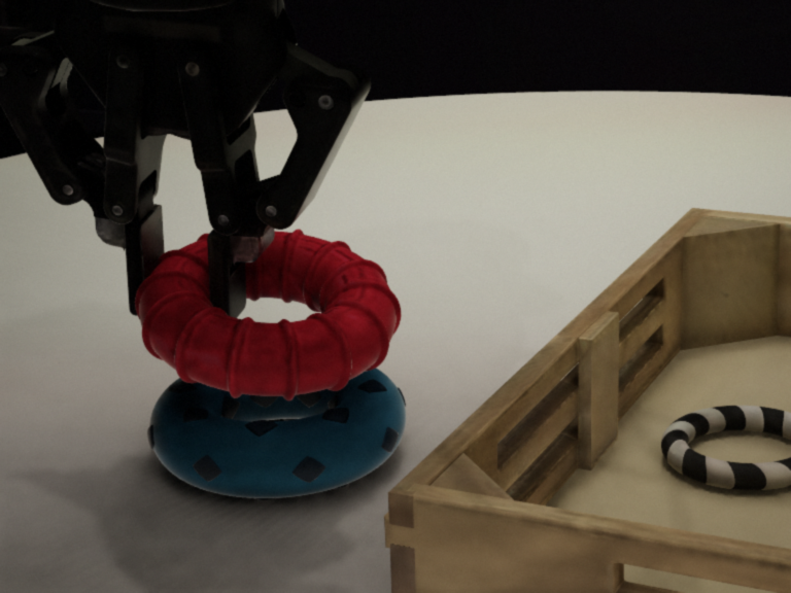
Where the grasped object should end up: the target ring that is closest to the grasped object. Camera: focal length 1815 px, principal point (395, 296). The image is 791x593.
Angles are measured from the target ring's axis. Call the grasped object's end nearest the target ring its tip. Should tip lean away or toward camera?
toward
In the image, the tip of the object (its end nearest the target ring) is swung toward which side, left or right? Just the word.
left
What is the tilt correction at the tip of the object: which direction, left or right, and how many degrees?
Right, 6°
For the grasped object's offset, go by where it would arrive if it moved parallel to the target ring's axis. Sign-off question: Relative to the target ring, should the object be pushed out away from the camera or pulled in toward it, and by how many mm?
Out away from the camera, 2.6 mm
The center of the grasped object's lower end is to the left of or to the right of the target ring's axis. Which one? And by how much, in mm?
left, 2.3 mm
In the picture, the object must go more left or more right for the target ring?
More right
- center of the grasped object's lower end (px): (267, 343)
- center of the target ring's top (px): (276, 384)
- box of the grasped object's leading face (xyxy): [155, 289, 377, 403]
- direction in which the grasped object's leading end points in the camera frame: [-0.07, 0.86, 0.50]
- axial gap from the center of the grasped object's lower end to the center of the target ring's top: 17.9 mm
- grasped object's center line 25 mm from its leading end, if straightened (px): (262, 279)
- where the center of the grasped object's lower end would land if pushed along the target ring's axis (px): (270, 387)
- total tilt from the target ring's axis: 12°
